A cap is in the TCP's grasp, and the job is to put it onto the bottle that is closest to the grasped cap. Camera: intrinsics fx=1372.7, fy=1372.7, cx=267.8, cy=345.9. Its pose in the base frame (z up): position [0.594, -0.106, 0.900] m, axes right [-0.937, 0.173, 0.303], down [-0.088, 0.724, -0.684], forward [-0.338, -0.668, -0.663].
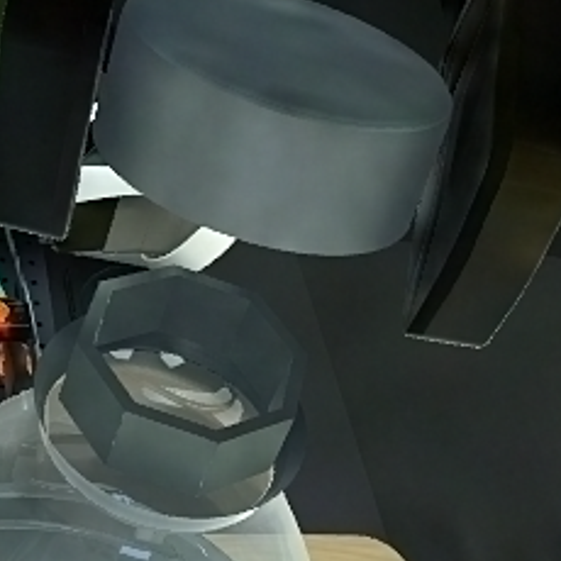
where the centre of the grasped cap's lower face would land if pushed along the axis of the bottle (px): [191, 332]
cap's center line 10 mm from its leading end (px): [288, 60]
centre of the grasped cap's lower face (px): [253, 170]
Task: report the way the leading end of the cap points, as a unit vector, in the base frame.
[0.03, 0.20, -0.98]
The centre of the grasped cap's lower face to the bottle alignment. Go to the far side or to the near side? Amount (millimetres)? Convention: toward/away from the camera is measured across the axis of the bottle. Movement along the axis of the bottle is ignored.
near side, 1.8 mm
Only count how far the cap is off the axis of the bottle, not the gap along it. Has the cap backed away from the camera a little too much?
Yes
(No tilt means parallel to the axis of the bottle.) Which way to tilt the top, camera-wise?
Toward the camera.
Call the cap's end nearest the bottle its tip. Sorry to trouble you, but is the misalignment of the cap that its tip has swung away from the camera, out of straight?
No
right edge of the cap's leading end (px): [410, 223]
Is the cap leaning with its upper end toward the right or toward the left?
Its upper end is leaning toward the left.
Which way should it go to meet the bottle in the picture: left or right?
Right
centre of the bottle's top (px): [196, 348]
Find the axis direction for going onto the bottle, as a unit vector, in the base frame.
[0.00, 0.00, -1.00]
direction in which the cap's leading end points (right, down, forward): [-0.29, 0.81, 0.51]
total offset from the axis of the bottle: 2.0 mm
